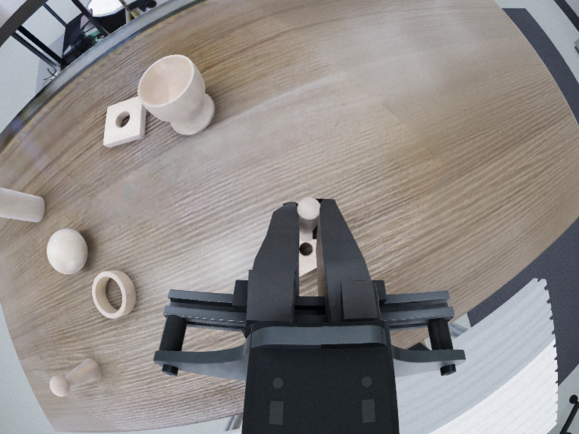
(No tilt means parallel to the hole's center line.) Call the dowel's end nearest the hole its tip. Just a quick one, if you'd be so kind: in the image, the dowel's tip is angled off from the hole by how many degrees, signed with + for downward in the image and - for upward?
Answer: +9°

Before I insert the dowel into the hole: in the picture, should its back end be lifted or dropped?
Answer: Dropped

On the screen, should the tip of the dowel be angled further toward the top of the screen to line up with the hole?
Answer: Yes

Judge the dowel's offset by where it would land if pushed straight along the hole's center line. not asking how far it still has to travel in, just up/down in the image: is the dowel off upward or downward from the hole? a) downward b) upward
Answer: b
